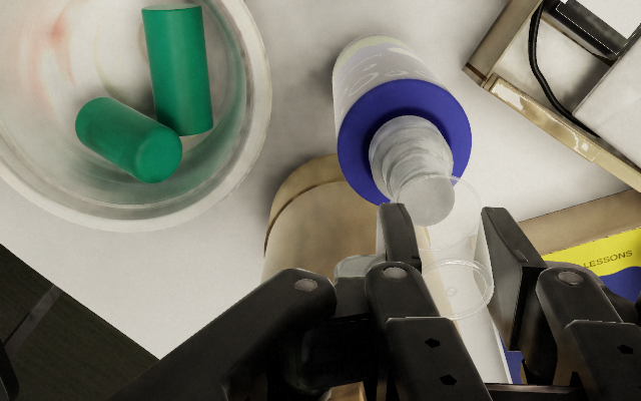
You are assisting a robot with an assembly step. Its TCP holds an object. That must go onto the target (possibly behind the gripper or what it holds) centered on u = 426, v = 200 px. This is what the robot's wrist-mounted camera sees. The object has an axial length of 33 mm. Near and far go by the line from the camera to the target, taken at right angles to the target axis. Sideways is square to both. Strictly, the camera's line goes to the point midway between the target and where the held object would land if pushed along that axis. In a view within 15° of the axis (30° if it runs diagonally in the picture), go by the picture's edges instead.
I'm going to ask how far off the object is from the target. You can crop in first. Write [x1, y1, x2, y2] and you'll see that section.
[350, 120, 520, 290]
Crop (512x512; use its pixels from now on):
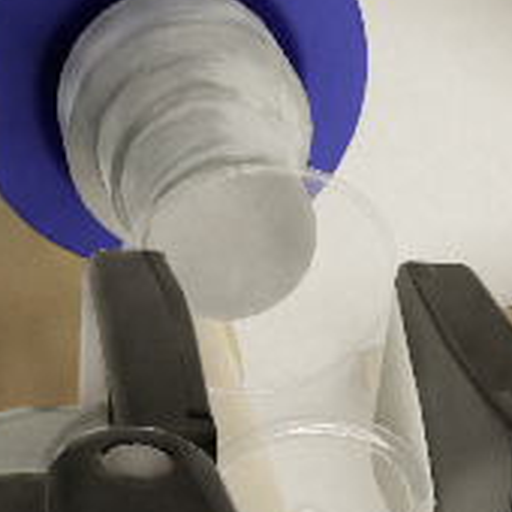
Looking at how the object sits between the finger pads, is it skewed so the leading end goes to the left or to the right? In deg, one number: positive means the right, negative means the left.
0
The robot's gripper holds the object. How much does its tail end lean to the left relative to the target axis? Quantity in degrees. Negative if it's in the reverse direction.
6
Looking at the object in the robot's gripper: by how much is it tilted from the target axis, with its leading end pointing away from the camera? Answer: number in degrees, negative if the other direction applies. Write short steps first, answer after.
If it were straight, the object would be seen about 25° from end-on
It's seen about 37° from end-on
Its tail end leans 37 - 25 = 12° further from the camera, so its leading end points nearer to the camera
Answer: -12
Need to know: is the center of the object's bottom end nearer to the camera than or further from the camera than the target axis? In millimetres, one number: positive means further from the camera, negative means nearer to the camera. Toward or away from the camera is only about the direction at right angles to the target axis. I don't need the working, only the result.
2.9
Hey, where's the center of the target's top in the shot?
(230,241)
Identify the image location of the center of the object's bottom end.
(254,282)
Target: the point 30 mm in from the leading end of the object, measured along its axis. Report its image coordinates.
(300,494)
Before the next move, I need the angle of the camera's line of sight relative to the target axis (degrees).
24 degrees
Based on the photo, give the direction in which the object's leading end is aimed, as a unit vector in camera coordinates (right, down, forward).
[0.02, -0.57, 0.82]
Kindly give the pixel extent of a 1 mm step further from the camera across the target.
9.3
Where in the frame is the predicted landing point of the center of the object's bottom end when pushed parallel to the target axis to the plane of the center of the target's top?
(247,263)
